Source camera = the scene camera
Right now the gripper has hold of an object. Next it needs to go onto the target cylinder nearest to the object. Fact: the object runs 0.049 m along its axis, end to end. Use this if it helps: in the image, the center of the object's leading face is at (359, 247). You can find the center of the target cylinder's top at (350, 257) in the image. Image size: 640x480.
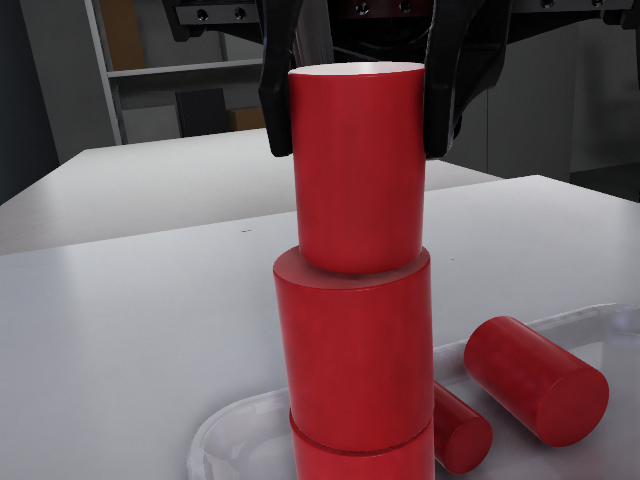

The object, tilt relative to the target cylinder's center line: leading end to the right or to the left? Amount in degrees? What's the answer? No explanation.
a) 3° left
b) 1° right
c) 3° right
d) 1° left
a
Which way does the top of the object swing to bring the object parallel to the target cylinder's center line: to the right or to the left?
left
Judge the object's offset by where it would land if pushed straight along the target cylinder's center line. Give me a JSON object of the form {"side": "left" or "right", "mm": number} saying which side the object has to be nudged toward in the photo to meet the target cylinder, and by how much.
{"side": "left", "mm": 2.9}
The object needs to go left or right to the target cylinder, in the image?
Left
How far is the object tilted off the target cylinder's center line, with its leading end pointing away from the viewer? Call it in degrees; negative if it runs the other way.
5
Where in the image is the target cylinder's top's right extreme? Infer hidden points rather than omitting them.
(430, 251)
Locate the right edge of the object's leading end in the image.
(421, 245)
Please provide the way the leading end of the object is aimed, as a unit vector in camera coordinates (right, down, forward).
[0.04, 0.92, 0.40]
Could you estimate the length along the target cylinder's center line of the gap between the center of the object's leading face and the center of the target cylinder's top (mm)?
2.5
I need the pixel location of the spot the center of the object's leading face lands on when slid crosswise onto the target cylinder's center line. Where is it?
(349, 249)
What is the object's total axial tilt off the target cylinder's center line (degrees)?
6
